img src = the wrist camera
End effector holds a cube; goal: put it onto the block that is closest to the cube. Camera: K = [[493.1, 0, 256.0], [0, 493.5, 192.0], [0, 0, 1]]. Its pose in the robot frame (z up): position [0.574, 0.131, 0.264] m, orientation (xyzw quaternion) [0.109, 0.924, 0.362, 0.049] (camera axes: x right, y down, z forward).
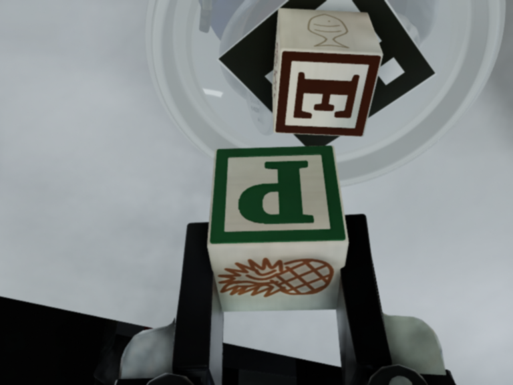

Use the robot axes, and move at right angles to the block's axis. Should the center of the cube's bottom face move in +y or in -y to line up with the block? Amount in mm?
-y, 4 mm
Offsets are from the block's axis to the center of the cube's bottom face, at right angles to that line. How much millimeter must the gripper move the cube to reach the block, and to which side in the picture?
16 mm to the right
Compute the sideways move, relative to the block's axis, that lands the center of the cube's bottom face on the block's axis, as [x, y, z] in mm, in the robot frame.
[-16.9, -4.1, 0.0]
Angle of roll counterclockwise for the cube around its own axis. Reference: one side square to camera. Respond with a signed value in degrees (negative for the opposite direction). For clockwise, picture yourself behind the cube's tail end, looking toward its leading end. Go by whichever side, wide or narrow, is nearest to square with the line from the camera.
0
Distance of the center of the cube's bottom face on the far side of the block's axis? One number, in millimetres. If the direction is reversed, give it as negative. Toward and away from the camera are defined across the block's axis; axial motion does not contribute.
+6
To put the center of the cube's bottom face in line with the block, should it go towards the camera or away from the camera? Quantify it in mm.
Towards, 6 mm
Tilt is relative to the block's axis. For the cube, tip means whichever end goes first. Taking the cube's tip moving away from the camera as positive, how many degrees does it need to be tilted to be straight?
6°
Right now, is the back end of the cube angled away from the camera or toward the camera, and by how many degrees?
Away from the camera, 6 degrees
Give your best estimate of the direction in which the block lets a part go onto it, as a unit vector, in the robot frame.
[0.00, 0.00, -1.00]
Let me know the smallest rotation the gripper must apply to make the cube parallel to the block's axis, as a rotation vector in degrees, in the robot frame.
[6, -1, 0]
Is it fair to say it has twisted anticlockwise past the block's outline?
Yes
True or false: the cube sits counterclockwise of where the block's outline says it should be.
True.
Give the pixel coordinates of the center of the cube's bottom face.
[275, 185]
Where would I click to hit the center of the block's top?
[325, 96]
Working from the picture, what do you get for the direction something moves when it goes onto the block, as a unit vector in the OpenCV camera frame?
[0.01, -0.68, 0.73]
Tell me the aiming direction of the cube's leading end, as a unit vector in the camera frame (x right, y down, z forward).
[0.00, -0.75, 0.66]
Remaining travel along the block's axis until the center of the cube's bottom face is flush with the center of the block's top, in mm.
31 mm
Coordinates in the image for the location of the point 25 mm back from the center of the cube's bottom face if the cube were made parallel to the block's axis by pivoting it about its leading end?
[276, 258]
